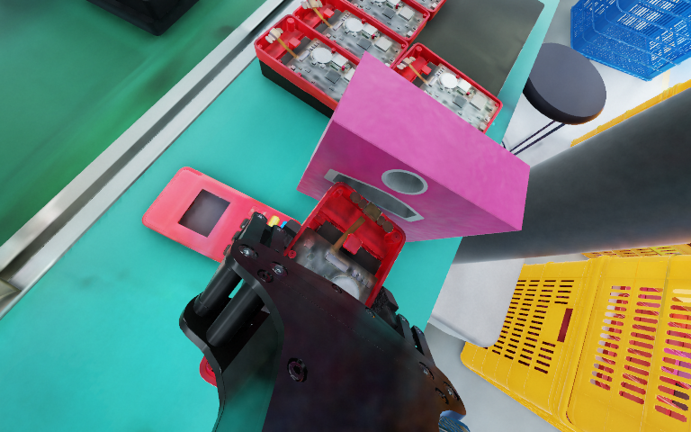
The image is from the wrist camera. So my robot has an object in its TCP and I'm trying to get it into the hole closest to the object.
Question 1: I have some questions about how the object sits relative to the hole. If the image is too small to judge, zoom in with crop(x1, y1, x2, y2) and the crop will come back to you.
crop(300, 120, 510, 330)
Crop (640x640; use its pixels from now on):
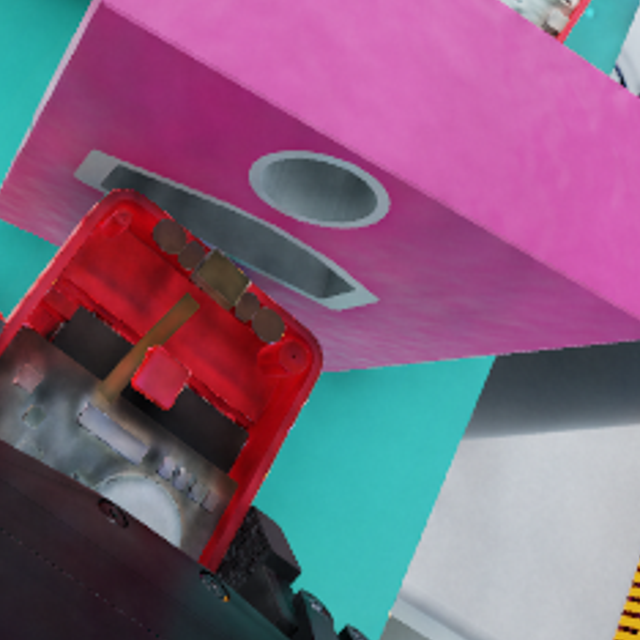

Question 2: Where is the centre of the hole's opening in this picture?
(235, 234)

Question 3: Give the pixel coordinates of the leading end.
(221, 269)

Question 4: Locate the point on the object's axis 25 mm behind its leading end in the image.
(164, 359)

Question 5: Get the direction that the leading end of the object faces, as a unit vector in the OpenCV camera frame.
[0.52, -0.77, 0.37]

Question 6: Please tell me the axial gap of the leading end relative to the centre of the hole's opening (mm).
9

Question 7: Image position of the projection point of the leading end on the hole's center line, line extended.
(222, 269)

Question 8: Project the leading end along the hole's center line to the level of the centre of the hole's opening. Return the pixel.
(233, 234)

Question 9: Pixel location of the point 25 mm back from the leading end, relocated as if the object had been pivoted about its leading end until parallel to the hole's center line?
(185, 372)

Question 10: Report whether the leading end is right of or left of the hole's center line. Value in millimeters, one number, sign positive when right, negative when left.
0

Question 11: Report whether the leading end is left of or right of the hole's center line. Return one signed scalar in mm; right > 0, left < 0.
0

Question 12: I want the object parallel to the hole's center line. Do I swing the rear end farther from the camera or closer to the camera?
farther

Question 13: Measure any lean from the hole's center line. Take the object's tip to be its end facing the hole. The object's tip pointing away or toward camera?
away

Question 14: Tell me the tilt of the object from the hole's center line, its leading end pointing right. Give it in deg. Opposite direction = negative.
11.4
